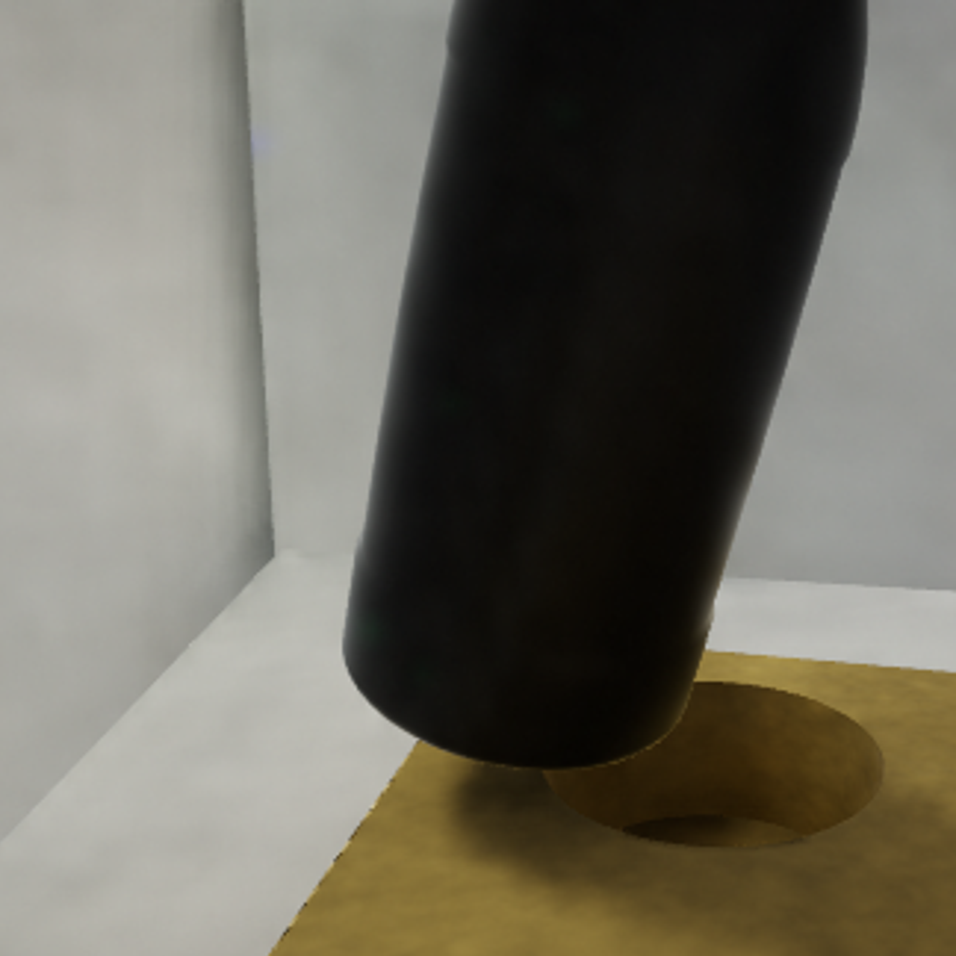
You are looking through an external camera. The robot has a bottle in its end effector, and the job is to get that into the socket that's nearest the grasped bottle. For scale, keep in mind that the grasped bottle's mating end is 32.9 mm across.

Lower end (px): (518, 679)
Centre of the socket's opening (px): (716, 755)
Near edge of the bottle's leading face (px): (498, 778)
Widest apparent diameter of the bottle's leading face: 343 px
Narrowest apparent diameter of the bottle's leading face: 179 px
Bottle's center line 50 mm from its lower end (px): (634, 176)
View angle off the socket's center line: 61 degrees
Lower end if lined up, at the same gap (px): (721, 667)
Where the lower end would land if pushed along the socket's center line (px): (517, 771)
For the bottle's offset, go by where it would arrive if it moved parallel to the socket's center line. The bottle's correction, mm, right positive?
19.7 mm
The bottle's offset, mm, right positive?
-19.7 mm
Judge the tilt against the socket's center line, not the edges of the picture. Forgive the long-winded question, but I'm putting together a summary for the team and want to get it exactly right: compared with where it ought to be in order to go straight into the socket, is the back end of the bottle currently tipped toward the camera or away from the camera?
Toward
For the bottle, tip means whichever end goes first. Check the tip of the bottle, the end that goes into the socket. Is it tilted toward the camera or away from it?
Away from it
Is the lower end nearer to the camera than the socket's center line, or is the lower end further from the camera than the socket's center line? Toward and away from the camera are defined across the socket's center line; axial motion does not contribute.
Nearer
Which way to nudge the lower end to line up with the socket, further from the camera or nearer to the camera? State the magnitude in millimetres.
Further, 3.1 mm
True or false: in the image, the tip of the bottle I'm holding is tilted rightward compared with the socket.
False
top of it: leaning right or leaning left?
right
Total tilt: 13 degrees
